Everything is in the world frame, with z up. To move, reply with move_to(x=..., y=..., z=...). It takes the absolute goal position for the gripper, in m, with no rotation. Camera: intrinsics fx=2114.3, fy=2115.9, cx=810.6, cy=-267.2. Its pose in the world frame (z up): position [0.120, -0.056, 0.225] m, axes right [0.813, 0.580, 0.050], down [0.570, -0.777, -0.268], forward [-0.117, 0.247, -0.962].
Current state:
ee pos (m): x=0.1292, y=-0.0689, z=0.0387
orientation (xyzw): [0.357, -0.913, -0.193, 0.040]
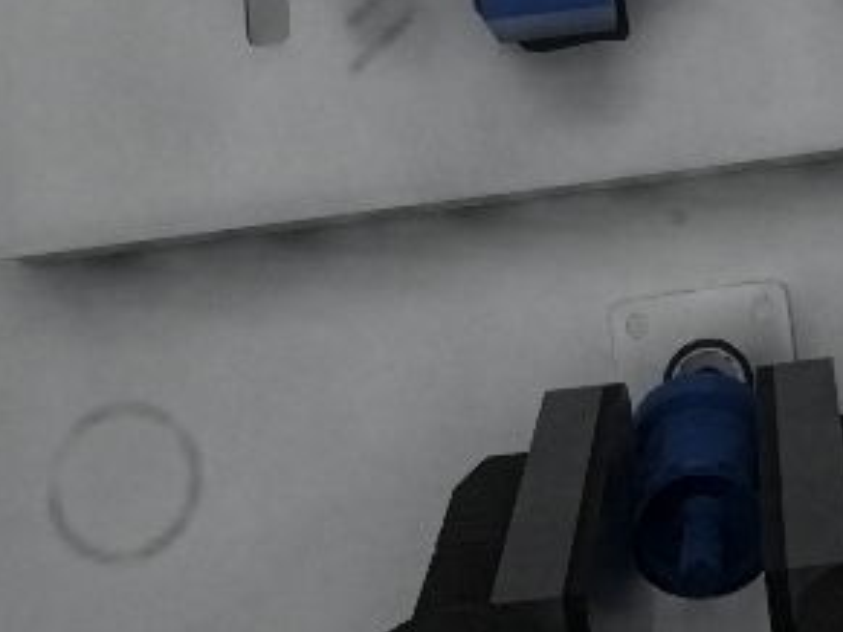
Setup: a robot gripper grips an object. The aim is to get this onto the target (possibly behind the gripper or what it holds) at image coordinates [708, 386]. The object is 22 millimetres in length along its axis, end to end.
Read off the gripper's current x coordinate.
0.1292

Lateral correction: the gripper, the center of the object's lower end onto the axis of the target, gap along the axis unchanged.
move_to(x=0.1270, y=-0.0650, z=0.0387)

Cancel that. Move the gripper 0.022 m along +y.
move_to(x=0.1292, y=-0.0469, z=0.0387)
